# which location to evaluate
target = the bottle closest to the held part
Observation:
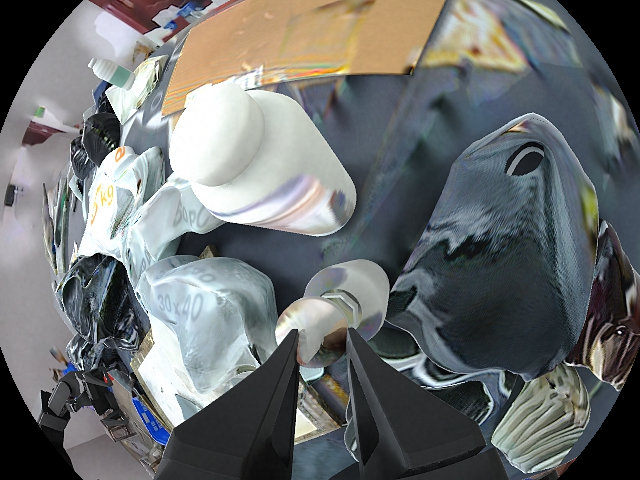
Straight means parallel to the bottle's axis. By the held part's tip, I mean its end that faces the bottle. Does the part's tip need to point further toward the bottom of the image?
No
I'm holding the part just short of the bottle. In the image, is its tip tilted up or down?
Down
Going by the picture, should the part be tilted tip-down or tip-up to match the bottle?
tip-up
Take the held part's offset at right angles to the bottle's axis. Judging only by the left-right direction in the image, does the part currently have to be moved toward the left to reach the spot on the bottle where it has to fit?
No
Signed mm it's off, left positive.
3.9 mm
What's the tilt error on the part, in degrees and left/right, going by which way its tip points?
13° left
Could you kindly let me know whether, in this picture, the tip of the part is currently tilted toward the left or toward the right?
The tip is tilted toward the left.
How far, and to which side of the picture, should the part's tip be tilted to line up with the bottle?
13° to the right
